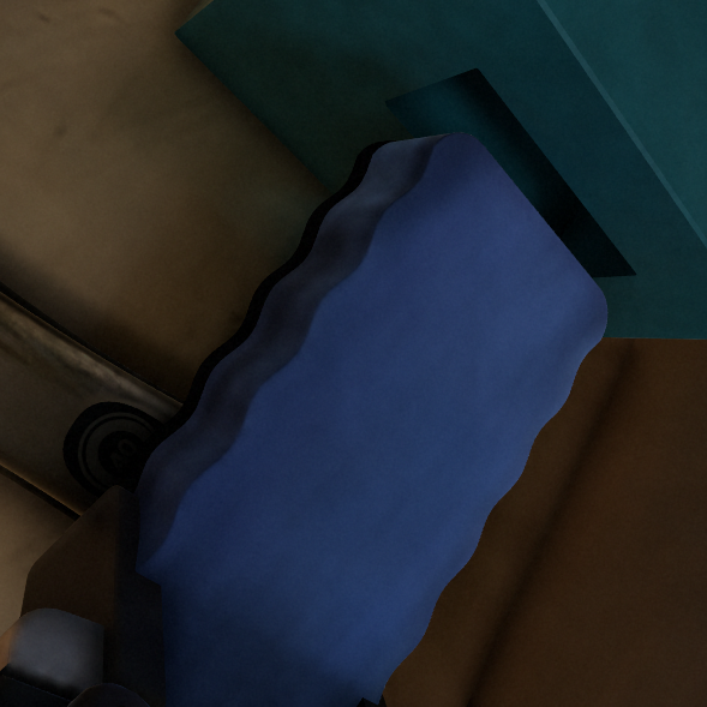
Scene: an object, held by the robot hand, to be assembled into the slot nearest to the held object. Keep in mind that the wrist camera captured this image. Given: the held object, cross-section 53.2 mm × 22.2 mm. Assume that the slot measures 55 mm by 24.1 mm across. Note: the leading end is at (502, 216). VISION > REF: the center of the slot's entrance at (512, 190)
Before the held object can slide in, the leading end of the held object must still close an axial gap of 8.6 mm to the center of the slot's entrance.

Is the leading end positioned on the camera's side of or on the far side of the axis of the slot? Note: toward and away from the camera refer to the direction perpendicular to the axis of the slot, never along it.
Camera's side

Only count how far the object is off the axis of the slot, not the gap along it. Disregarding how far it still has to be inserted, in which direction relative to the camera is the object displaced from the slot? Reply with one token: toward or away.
toward

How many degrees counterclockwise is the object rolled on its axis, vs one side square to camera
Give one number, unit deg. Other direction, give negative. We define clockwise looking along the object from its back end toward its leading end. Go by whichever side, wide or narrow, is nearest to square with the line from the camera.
-35

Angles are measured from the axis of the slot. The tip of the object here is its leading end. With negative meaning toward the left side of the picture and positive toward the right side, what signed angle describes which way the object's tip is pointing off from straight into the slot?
+5°

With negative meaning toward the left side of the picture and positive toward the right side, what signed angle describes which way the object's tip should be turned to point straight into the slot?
-5°

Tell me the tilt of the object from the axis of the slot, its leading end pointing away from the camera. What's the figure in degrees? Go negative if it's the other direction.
-7
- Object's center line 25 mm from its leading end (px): (429, 325)
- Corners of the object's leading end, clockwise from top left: (391, 136), (472, 123), (611, 296), (524, 286)
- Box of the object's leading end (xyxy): [391, 123, 611, 296]
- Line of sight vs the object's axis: 64°
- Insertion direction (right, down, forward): [0.49, -0.81, 0.33]
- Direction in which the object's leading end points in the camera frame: [0.56, -0.80, 0.20]
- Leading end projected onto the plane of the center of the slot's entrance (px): (520, 181)
